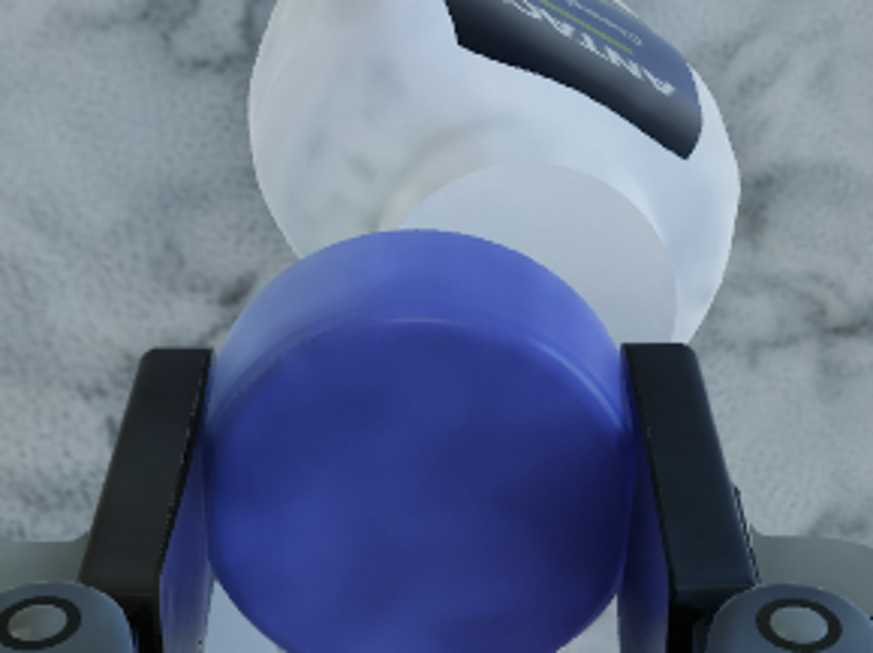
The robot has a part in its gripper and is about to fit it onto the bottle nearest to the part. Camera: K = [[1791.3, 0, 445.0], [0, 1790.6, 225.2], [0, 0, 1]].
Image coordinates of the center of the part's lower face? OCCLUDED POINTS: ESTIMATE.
[420, 423]
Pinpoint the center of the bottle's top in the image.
[524, 309]
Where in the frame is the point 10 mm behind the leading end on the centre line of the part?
[420, 481]
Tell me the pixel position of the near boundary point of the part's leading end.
[392, 227]
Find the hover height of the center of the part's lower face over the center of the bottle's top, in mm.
41
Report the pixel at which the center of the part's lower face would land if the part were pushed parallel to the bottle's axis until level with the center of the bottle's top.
[412, 265]
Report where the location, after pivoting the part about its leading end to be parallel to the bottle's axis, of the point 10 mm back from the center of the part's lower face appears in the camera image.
[423, 474]
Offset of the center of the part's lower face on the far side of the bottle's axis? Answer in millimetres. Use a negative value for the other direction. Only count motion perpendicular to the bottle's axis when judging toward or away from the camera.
-7
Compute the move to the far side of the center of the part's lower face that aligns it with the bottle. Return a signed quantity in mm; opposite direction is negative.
7
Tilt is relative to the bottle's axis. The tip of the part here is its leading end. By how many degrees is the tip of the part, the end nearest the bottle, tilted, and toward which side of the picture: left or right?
2° to the right
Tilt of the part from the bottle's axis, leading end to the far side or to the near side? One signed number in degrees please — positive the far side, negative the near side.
-4
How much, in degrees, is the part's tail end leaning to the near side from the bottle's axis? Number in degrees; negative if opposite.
-4
